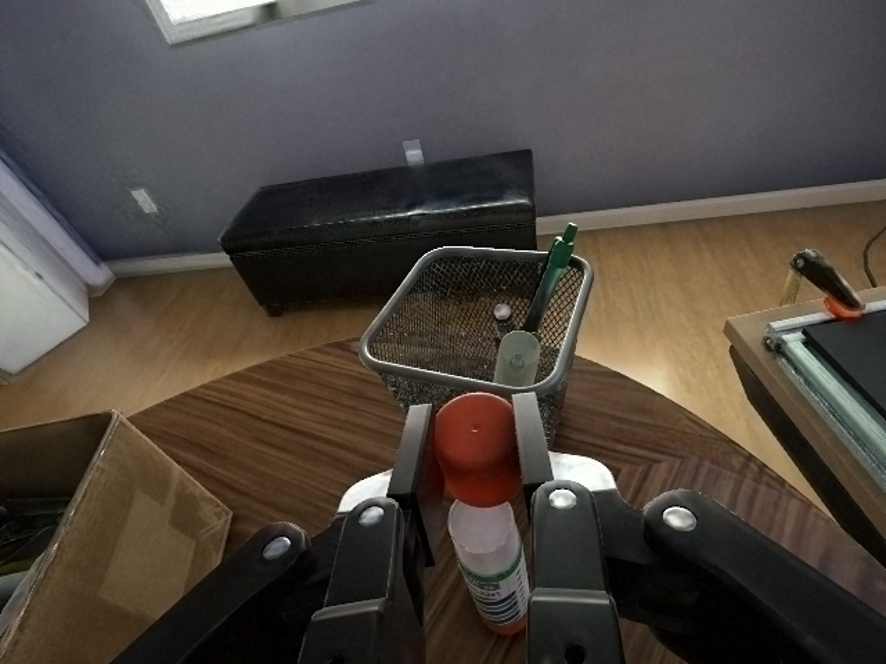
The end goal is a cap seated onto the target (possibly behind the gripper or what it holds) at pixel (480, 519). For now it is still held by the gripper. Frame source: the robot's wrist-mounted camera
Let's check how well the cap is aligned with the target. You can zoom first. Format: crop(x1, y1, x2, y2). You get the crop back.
crop(380, 400, 600, 620)
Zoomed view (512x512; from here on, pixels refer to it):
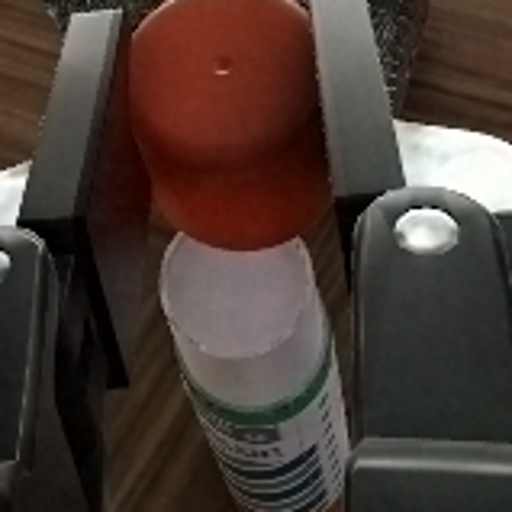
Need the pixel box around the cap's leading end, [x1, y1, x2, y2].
[147, 70, 344, 252]
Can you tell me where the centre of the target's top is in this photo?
[235, 277]
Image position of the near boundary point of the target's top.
[254, 357]
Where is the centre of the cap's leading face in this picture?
[244, 155]
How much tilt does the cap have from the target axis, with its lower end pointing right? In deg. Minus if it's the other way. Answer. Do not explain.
0.7
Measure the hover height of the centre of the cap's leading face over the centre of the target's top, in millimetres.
29.8 mm
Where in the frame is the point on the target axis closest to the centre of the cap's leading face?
[207, 179]
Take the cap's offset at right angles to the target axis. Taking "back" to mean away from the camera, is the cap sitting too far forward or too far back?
too far back
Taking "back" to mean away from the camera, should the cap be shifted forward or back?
forward
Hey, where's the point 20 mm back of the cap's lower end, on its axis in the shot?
[223, 72]
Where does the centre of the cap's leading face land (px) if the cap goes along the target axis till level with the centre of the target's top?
[267, 256]
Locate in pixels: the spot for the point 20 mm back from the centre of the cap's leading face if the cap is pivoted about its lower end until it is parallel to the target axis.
[225, 69]
